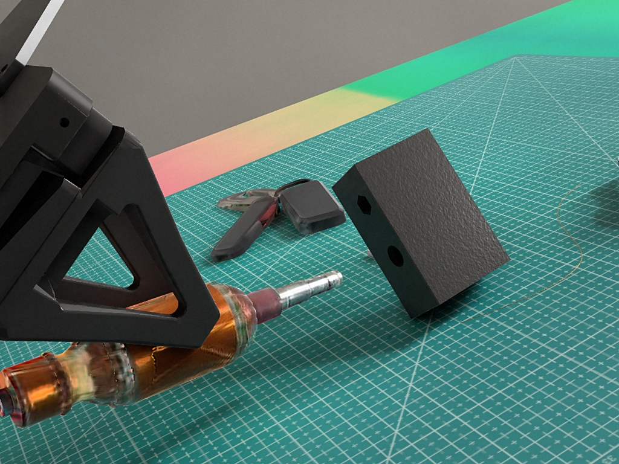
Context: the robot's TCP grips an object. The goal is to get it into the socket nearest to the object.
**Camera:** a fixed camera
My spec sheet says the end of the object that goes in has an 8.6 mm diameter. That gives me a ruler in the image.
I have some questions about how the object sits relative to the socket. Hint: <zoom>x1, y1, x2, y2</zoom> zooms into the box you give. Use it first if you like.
<zoom>280, 160, 470, 350</zoom>
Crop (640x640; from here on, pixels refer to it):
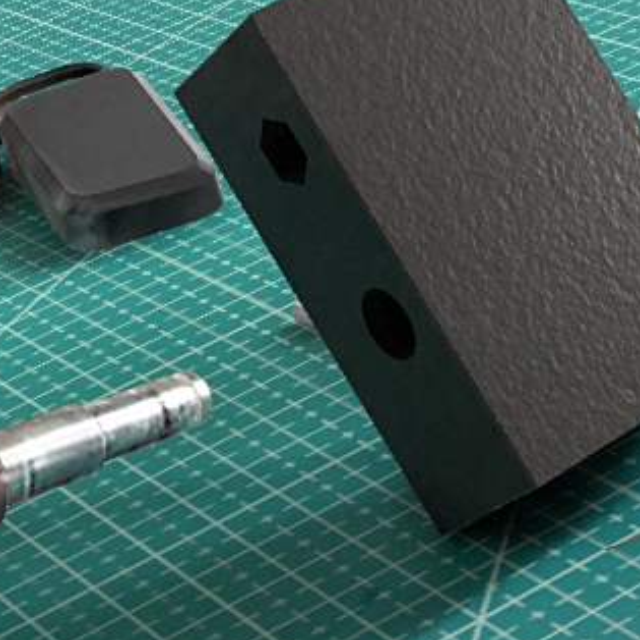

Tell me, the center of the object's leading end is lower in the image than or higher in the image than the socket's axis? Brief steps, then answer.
Leading end at (198, 395), socket at (388, 324)
Gap along the axis ≈ 30.8 mm
Pushed straight in, it lands at (389, 286)
Its miss has a component of 32.4 px up in the image
Scale that way ≈ 7.99 px/mm
Offset = 32.4 / 7.99 = 4.1 mm
So: higher

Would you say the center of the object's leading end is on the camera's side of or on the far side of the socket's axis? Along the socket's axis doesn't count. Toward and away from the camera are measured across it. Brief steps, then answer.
Leading end at (198, 395), socket at (388, 324)
Gap along the axis ≈ 30.8 mm
Pushed straight in, it lands at (389, 286)
Its miss has a component of 19.2 px towards the camera
Scale that way ≈ 4.12 px/mm
Offset = 19.2 / 4.12 = 4.7 mm
So: camera's side

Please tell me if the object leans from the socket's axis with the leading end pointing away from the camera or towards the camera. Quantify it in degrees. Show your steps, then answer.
If it were straight, the object would be seen about 63° from end-on
It's seen about 55° from end-on
Its back end leans 63 - 55 = 8° towards the camera, so its leading end points away from the camera
So: 8 deg away

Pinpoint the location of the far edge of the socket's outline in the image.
(370, 334)

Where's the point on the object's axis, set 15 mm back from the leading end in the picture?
(100, 432)

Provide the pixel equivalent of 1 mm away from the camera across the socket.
4.1

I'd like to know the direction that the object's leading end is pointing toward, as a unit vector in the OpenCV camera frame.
[0.79, -0.26, 0.56]

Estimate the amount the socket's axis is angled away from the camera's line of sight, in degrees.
59
